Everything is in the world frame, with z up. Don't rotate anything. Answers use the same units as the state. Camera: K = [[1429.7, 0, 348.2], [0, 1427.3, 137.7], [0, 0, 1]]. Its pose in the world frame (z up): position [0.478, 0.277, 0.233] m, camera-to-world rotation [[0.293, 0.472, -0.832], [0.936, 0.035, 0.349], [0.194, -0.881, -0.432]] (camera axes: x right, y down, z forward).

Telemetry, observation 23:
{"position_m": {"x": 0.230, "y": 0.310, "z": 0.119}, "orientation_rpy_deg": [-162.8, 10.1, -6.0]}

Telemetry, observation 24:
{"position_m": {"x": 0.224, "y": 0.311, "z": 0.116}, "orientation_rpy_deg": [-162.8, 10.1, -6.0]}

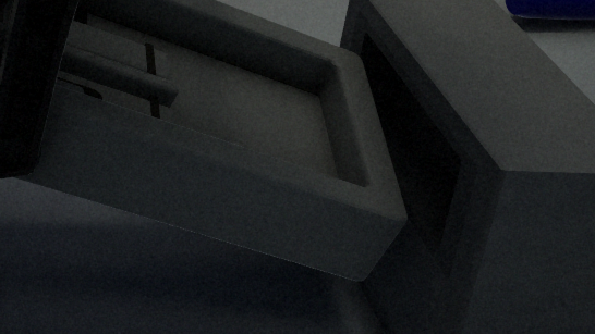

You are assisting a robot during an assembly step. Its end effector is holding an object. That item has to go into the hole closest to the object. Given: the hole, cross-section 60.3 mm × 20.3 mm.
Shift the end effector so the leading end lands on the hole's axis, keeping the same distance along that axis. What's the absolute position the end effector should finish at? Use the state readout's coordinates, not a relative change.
{"x": 0.226, "y": 0.311, "z": 0.124}

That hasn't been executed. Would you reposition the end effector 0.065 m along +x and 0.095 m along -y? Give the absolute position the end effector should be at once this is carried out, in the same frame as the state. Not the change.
{"x": 0.289, "y": 0.216, "z": 0.116}

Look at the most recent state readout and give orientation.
[-162.8, 10.1, -6.0]

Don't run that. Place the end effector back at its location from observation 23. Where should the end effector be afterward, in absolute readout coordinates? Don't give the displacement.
{"x": 0.230, "y": 0.310, "z": 0.119}
